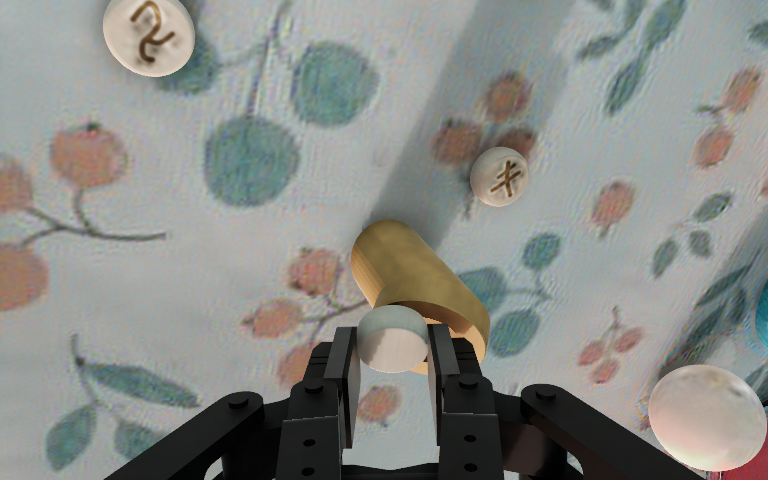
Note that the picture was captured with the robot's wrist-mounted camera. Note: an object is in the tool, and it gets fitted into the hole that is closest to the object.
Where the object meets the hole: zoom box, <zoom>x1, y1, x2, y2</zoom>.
<zoom>330, 210, 550, 430</zoom>
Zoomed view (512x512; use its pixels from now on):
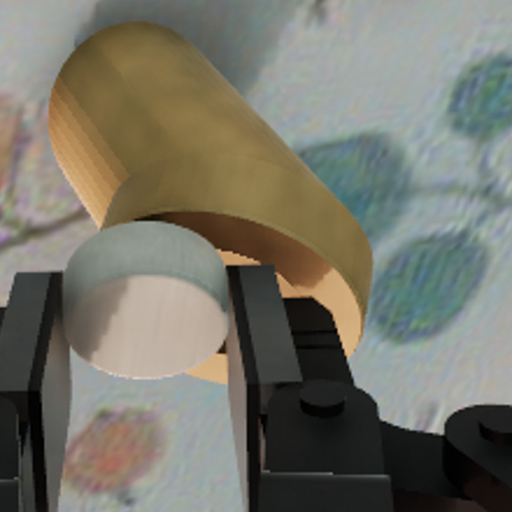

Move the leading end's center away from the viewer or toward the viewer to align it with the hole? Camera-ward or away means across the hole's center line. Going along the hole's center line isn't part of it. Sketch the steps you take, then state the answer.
Leading end at (145, 274), hole at (222, 304)
Gap along the axis ≈ 5.6 mm
Pushed straight in, it lands at (154, 244)
Its miss has a component of 37.2 px toward the viewer
Scale that way ≈ 4.07 px/mm
Offset = 37.2 / 4.07 = 9.1 mm
Final answer: Away

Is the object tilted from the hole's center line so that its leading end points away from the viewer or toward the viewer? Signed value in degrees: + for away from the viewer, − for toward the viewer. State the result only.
7

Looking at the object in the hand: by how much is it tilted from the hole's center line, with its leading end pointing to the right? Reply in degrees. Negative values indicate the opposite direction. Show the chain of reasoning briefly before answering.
Leading end at (145, 274)
10 mm back along its center line: (146, 328)
If it were straight, that would be at (127, 330)
The difference has a component of 18.4 px to the right
At about 7.23 px/mm, that's 18.4 / 7.23 = 2.5 mm
Its rear end leans asin(2.5 / 10) = 14° that way, so its leading end points to the left
Final answer: -14
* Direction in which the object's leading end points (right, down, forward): [-0.01, -0.62, 0.78]
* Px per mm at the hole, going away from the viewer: 3.9
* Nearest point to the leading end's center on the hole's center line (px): (214, 334)
